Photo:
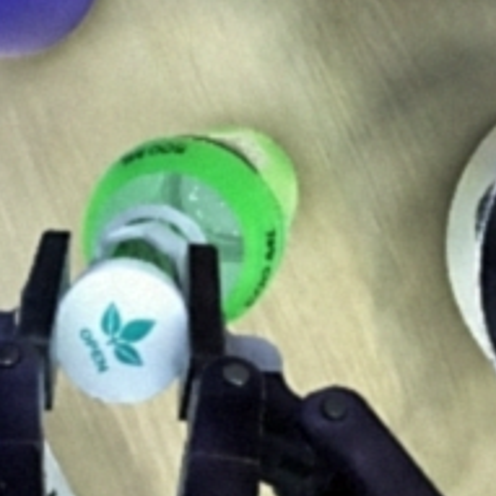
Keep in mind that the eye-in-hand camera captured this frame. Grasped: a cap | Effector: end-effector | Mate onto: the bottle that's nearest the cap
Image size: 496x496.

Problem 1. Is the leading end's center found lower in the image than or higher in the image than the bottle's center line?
Lower
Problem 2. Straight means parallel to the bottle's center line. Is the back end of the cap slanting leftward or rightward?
It slants rightward.
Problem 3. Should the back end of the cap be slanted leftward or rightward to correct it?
It should be slanted leftward.
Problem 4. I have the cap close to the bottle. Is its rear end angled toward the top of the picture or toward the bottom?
Top
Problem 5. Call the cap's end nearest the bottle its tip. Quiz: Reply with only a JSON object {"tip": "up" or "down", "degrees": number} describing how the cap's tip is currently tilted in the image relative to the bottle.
{"tip": "down", "degrees": 6.7}
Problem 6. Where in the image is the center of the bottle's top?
(133, 279)
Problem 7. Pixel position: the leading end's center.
(123, 320)
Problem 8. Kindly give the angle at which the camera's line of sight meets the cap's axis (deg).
9.6
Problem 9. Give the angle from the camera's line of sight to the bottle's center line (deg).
19.7
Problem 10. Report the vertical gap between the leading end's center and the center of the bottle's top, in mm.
8
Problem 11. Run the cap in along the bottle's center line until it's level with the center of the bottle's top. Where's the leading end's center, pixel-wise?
(132, 311)
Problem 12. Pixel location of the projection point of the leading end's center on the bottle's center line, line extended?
(124, 287)
